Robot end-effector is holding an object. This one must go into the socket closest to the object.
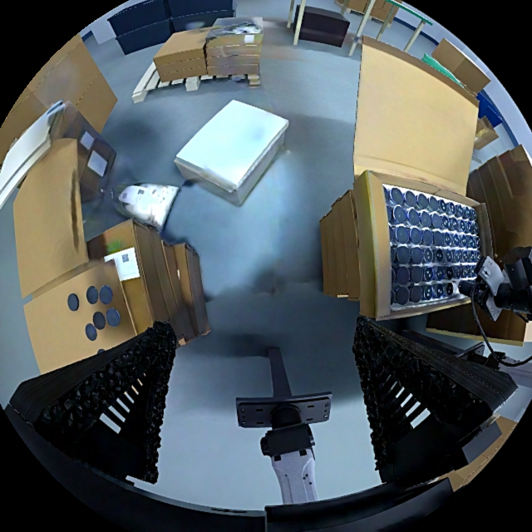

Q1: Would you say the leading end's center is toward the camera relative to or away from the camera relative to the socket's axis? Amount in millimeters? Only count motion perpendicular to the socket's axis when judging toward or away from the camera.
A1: Hard to tell from this view: somewhere between 1.0 mm away and 24.0 mm away. A closer look or another angle would help.
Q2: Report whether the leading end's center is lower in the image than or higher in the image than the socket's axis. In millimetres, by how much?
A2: Unclear from this view: somewhere between 8.0 mm higher and 4.0 mm lower. A closer look or another angle would help.
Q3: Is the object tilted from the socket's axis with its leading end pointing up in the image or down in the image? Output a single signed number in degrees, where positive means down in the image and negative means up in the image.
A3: -13
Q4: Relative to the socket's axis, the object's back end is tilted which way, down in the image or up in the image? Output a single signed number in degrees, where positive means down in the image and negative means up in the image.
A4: 13
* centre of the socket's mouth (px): (453, 287)
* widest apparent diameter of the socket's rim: 14 px
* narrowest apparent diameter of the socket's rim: 7 px
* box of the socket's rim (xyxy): [449, 280, 457, 294]
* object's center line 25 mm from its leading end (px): (469, 289)
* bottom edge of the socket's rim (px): (452, 295)
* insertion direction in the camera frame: [-0.03, 0.03, 1.00]
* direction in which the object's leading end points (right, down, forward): [-0.05, -0.19, 0.98]
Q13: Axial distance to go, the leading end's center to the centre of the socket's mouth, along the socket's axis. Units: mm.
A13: Hard to tell from this far: roughly 0 to 35 mm. A closer look would help.
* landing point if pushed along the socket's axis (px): (455, 286)
